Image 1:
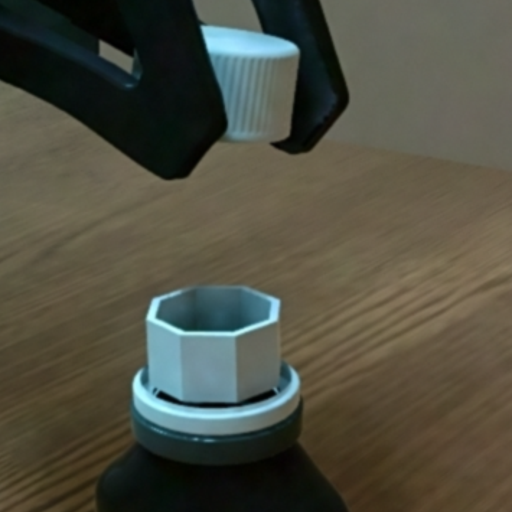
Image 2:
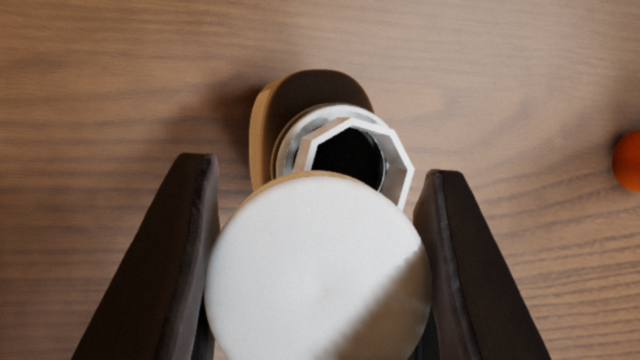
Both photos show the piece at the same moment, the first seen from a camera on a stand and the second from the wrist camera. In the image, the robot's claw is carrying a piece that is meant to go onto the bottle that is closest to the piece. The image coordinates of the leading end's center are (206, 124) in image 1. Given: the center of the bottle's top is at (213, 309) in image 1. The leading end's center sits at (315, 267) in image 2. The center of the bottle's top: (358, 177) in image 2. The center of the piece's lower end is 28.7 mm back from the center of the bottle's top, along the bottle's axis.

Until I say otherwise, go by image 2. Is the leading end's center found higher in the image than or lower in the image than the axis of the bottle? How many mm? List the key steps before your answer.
Leading end at (315, 267), bottle at (358, 177)
Gap along the axis ≈ 28.7 mm
Pushed straight on, it lands at (288, 229)
Its miss has a component of 50.3 px down in the image
Scale that way ≈ 4.87 px/mm
Offset = 50.3 / 4.87 = 10.3 mm
Answer: Lower, 10.3 mm
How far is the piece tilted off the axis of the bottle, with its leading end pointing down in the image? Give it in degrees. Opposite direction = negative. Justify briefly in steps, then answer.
Leading end at (315, 267)
10 mm back along its center line: (317, 281)
If it were straight, that would be at (329, 287)
The difference has a component of 6.2 px up in the image
At about 7.21 px/mm, that's 6.2 / 7.21 = 0.9 mm
Its tail end leans asin(0.9 / 10) = 5° that way, so its leading end points down in the image
Answer: 5
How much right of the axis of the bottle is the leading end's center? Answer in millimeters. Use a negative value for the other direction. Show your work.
Leading end at (315, 267), bottle at (358, 177)
Gap along the axis ≈ 28.7 mm
Pushed straight on, it lands at (288, 229)
Its miss has a component of 69.8 px left
Scale that way ≈ 4.83 px/mm
Offset = 69.8 / 4.83 = 14.5 mm
Answer: -14.5
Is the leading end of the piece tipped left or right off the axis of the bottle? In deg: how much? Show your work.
Leading end at (315, 267)
10 mm back along its center line: (317, 281)
If it were straight, that would be at (329, 287)
The difference has a component of 11.4 px left
At about 7.28 px/mm, that's 11.4 / 7.28 = 1.6 mm
Its tail end leans asin(1.6 / 10) = 9° that way, so its leading end points right
Answer: Right, 9 deg
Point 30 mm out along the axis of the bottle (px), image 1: (208, 146)
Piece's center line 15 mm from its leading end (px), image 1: (218, 42)
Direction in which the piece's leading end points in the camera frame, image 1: [-0.09, 0.95, 0.30]
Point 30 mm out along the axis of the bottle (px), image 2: (409, 199)
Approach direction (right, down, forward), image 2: [-0.20, -0.12, 0.97]
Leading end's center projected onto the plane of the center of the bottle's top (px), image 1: (211, 273)
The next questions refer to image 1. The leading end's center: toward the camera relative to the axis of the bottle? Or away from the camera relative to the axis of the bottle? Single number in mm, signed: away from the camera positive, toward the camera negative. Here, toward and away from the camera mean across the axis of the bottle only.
17.8
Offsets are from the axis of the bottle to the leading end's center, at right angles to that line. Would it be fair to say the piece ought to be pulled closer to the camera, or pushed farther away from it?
pulled
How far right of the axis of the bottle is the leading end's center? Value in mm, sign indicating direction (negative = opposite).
-0.2
